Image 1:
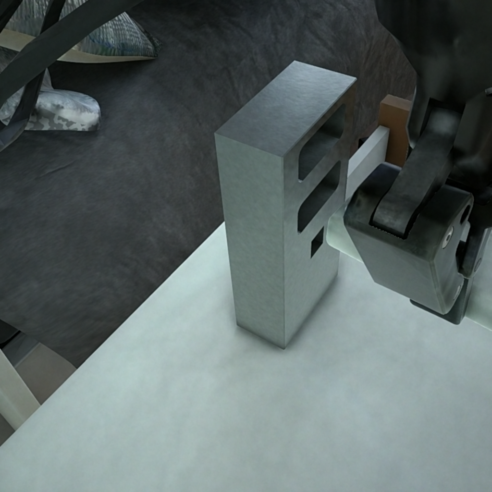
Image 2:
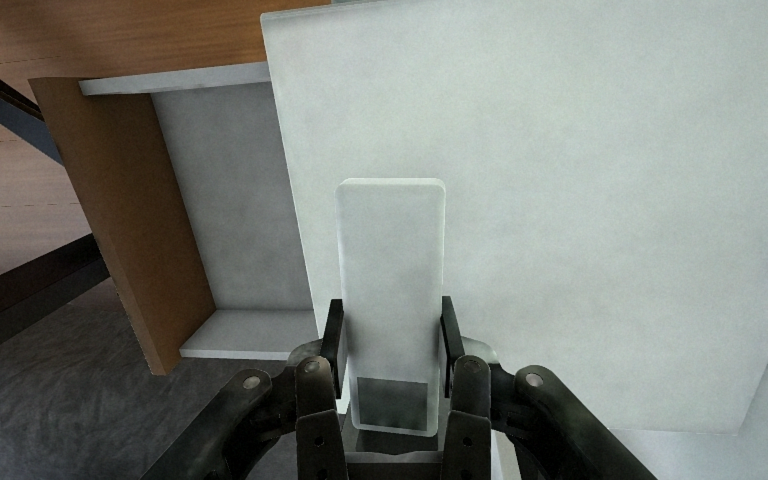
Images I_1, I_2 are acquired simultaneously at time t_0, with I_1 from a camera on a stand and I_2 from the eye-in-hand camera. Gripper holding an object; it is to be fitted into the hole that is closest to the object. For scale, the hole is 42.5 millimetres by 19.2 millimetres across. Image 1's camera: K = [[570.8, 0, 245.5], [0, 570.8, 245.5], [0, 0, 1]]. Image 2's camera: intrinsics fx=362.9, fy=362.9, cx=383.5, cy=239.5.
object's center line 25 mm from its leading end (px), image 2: x=394, y=381
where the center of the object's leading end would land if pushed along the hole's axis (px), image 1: x=319, y=194
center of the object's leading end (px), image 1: x=348, y=206
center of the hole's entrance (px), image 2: x=397, y=439
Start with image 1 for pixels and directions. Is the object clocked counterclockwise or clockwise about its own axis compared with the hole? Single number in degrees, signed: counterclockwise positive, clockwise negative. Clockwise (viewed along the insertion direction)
-1.0
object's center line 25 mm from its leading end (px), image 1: x=396, y=229
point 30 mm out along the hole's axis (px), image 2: x=391, y=396
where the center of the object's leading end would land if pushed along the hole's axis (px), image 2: x=398, y=442
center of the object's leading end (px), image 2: x=395, y=421
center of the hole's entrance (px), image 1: x=319, y=196
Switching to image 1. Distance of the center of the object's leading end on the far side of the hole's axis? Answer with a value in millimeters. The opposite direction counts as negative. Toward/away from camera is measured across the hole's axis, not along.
-1.8
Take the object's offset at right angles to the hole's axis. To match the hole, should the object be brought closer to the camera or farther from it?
Farther
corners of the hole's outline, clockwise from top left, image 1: x=341, y=156, x=338, y=186, x=297, y=237, x=297, y=208
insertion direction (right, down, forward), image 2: [0.11, 0.92, 0.38]
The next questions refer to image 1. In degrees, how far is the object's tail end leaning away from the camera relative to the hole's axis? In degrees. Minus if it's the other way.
-1.4
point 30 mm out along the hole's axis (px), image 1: x=377, y=218
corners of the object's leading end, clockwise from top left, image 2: x=360, y=404, x=436, y=412, x=435, y=439, x=353, y=430
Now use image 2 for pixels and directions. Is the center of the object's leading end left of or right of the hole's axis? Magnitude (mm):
0.4 mm right
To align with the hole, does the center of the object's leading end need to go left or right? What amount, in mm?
0.4 mm left
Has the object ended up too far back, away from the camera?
No
